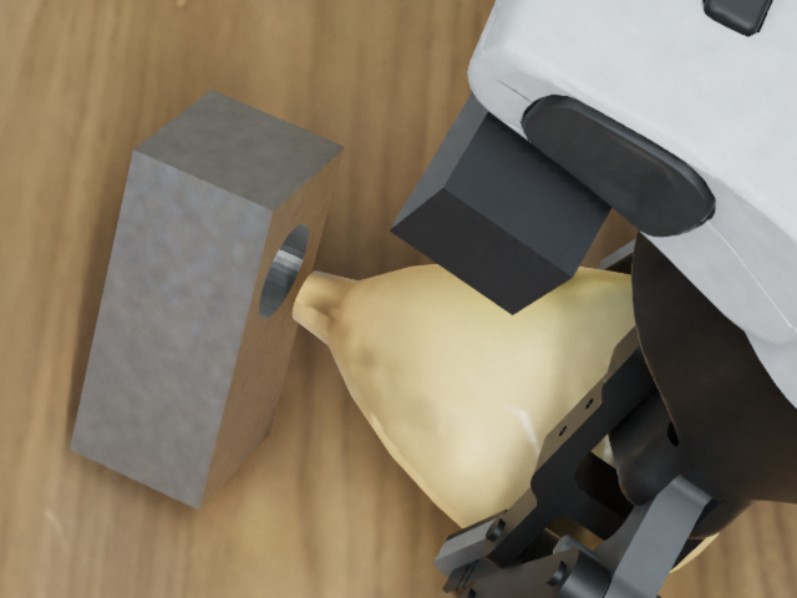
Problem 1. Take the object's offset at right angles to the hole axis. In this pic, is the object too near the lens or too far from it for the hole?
Too near

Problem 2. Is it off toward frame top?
No
